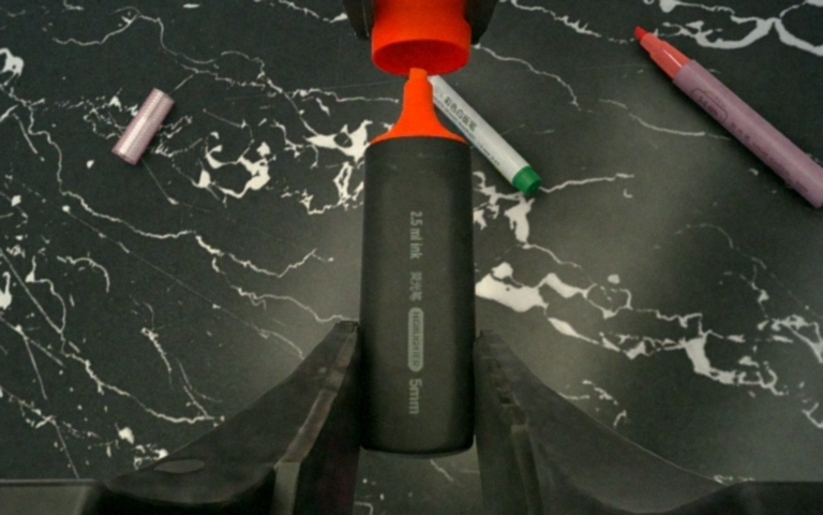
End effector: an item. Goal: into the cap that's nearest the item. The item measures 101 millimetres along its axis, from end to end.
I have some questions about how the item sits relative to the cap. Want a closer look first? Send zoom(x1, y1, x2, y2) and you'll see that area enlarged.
zoom(350, 0, 530, 180)
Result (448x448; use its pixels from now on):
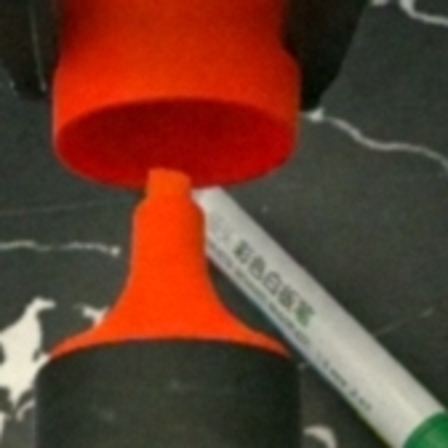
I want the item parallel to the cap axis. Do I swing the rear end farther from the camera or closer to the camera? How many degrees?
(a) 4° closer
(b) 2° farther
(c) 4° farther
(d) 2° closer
c
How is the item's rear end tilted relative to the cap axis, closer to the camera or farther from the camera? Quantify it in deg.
Closer, 4°
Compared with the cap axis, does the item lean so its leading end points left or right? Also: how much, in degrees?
Left, 1°
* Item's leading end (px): (169, 168)
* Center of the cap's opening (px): (174, 146)
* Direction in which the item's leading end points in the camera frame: [0.01, -0.92, 0.39]
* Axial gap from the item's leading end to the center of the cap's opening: 2.8 mm
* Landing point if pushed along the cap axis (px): (169, 146)
